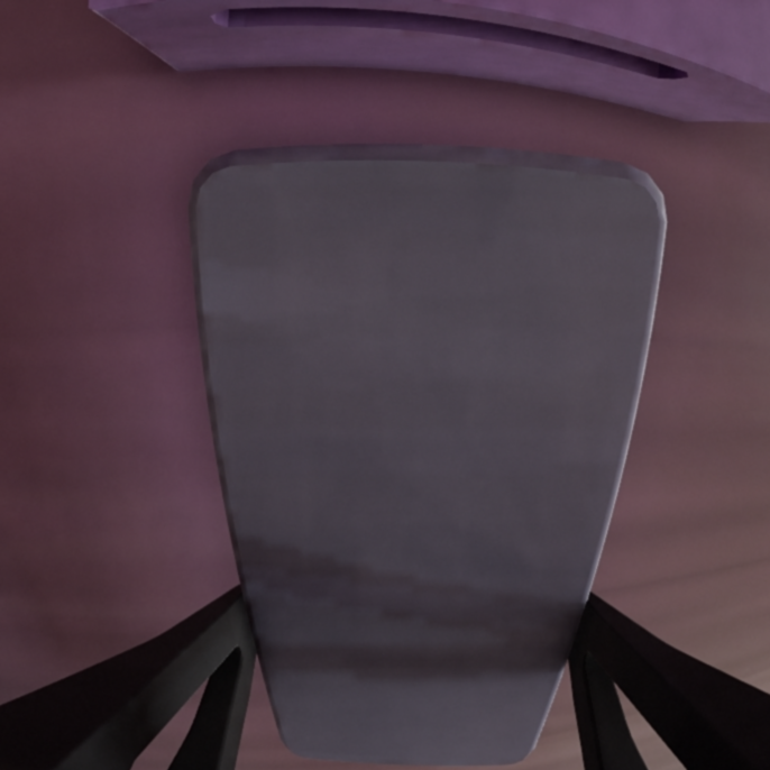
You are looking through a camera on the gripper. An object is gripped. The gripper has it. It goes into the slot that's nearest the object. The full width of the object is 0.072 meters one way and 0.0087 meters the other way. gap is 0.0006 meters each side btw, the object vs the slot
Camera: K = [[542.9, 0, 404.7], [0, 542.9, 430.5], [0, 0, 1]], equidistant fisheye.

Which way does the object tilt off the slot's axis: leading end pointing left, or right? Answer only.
left
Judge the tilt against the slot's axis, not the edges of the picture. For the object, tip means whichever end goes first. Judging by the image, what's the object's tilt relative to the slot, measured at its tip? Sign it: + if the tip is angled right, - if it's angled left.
-2°
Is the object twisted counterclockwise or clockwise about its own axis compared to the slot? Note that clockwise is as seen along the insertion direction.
counterclockwise
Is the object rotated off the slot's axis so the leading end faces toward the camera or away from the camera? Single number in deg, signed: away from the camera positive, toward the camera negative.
0
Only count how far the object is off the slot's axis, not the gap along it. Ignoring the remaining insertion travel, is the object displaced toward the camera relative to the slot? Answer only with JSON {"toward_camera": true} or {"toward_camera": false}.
{"toward_camera": true}
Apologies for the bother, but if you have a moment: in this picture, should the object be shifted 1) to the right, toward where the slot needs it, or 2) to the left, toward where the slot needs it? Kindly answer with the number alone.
1
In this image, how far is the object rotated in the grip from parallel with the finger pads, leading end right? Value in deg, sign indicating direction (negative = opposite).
1
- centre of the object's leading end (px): (430, 145)
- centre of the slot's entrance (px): (473, 29)
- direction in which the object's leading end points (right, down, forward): [0.02, -0.89, -0.45]
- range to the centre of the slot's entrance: 8.5 cm
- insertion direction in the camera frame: [0.05, -0.89, -0.45]
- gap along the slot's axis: 18.6 mm
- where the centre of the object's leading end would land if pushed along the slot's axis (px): (437, 23)
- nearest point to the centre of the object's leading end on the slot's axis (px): (466, 148)
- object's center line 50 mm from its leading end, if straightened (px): (411, 454)
